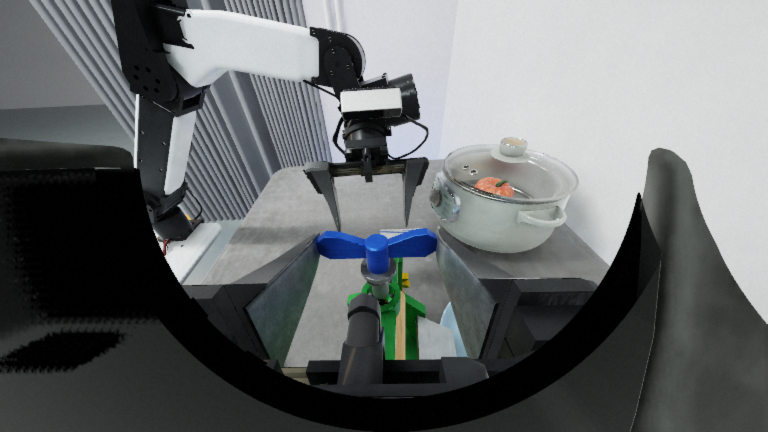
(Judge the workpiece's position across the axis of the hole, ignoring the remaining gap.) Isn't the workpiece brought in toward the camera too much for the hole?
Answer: Yes
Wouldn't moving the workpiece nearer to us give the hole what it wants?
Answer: No
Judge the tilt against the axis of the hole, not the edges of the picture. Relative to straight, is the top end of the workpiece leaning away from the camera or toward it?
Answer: It leans 2 degrees away from the camera.
